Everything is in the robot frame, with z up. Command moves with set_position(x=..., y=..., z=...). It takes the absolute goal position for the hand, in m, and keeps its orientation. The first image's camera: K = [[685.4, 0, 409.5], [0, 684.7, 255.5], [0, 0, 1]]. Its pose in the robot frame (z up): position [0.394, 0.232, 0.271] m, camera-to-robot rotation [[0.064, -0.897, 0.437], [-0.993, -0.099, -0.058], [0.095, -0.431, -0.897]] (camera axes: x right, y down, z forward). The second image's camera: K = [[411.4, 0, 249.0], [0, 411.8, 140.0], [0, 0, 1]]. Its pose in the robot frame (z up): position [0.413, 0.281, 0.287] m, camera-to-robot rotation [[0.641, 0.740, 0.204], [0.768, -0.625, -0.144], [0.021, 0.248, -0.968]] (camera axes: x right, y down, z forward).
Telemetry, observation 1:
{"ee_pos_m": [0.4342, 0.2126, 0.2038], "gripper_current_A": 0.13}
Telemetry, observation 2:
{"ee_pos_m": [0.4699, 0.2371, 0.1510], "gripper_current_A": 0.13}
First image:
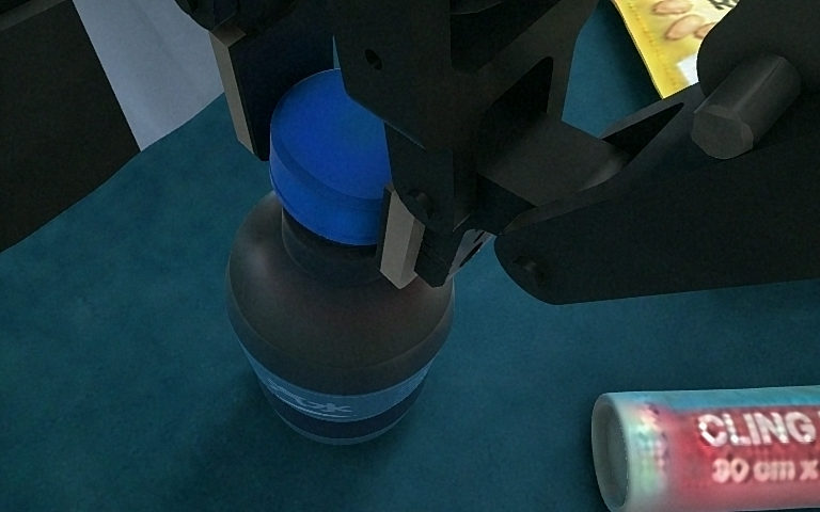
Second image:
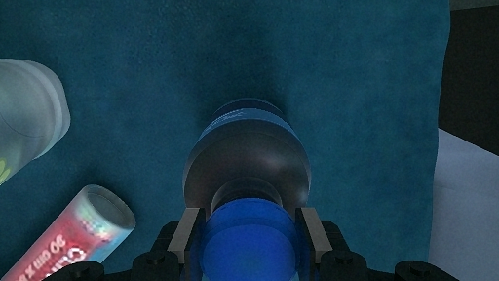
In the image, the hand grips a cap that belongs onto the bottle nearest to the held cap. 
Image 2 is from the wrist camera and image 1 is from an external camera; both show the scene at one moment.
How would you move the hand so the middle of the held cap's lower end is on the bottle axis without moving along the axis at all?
set_position(x=0.4676, y=0.2379, z=0.1510)

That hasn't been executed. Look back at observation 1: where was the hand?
[0.4342, 0.2126, 0.2038]

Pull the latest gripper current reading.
0.13 A
